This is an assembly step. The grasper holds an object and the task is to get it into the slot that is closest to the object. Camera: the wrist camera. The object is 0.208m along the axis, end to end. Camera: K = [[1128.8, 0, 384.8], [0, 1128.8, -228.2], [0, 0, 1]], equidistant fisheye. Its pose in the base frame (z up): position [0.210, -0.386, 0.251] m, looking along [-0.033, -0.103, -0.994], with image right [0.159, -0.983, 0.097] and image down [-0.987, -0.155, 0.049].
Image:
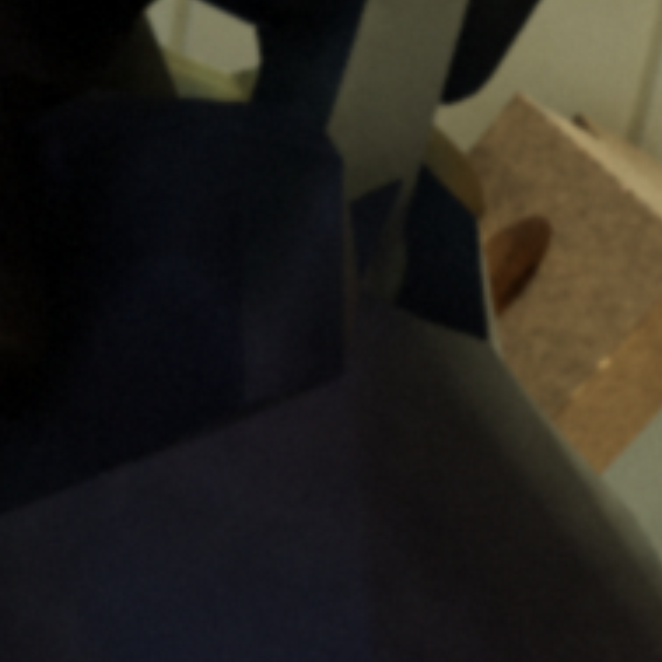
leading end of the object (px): [475, 234]
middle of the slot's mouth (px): [486, 284]
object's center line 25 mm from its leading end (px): [368, 183]
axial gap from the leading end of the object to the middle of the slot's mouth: 5.5 mm
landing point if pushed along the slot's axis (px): [490, 240]
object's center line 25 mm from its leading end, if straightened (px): [395, 202]
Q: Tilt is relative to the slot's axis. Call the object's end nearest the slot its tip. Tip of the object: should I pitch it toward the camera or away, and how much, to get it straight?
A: Away, 20°
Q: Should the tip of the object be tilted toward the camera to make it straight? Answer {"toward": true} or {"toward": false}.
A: {"toward": false}
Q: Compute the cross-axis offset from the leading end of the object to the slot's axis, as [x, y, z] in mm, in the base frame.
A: [-6.9, 0.5, 5.0]
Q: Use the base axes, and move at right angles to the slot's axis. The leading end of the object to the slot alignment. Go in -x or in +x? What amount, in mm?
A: -x, 6.9 mm
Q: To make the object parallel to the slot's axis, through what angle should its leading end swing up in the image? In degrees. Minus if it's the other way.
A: 3
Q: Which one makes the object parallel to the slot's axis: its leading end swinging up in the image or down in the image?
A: up
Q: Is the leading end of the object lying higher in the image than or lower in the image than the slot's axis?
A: higher
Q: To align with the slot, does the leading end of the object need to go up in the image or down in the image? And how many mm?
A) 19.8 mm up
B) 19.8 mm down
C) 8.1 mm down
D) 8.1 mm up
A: C
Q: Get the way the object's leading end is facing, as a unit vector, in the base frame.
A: [-0.42, -0.88, -0.22]
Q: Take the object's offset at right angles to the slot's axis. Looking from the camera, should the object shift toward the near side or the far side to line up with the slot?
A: Near side
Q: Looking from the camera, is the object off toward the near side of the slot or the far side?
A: Far side
